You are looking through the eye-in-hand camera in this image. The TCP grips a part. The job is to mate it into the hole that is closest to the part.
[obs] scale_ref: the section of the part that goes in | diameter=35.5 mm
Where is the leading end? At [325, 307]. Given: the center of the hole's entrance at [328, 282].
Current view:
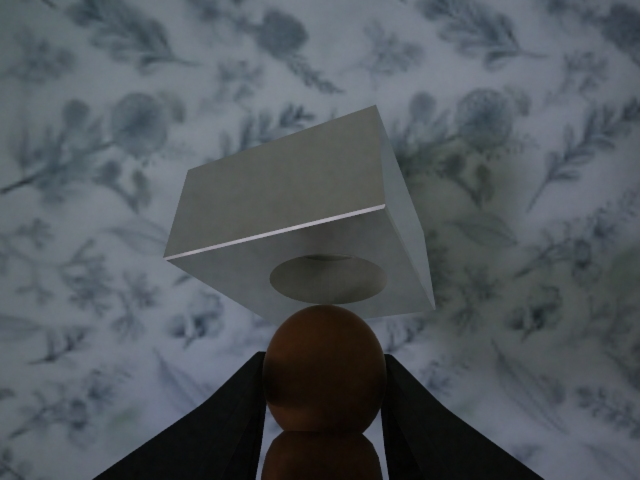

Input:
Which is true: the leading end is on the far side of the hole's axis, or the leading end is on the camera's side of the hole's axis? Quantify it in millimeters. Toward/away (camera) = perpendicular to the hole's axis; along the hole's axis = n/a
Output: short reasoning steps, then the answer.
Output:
Leading end at [325, 307], hole at [328, 282]
Gap along the axis ≈ 5.6 mm
Pushed straight in, it lands at [326, 290]
Its miss has a component of 8.2 px away from the camera
Scale that way ≈ 1.3 px/mm
Offset = 8.2 / 1.3 = 6.3 mm
Answer: 6.3 mm to the far side

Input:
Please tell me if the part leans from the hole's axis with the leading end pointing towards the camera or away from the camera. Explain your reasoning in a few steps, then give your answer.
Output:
If it were straight, the part would be seen about 69° from end-on
It's seen about 72° from end-on
Its tail end leans 72 - 69 = 3° away from the camera, so its leading end points towards the camera
Answer: towards
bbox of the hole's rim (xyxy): [269, 253, 387, 304]
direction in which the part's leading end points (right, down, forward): [0.03, -0.88, 0.48]
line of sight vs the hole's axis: 65°
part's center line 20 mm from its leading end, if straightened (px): [325, 373]
